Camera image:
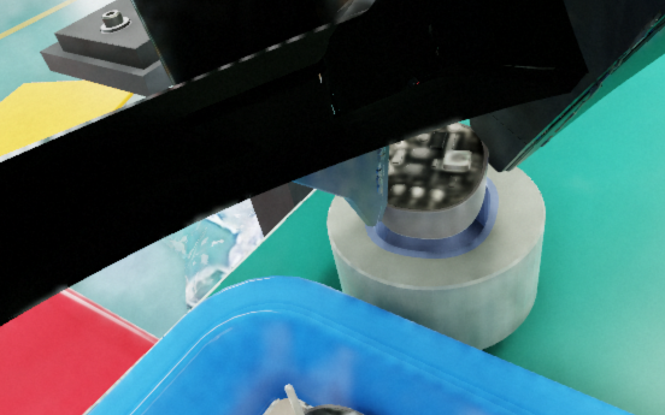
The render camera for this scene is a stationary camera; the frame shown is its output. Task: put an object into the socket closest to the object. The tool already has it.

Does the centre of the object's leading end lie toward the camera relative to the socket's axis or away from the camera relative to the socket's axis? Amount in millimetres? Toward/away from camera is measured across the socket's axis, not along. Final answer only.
Toward, 0.6 mm

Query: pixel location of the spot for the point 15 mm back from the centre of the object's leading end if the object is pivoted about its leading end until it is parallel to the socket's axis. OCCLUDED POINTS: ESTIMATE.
x=427, y=140

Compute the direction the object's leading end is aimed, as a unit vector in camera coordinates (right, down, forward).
[0.25, 0.62, 0.75]

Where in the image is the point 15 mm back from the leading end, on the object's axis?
x=424, y=147

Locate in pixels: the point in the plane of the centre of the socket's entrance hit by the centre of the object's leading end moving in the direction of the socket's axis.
x=431, y=208

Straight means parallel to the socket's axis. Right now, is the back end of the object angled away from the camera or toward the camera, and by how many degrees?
Toward the camera, 8 degrees

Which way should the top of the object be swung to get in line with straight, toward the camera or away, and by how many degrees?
Away from the camera, 8°

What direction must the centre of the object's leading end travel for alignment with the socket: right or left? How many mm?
Left, 0.2 mm

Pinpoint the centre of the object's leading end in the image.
x=430, y=195

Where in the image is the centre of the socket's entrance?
x=430, y=207

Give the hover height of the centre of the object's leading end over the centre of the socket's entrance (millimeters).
4.1 mm

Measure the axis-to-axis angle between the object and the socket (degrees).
8°
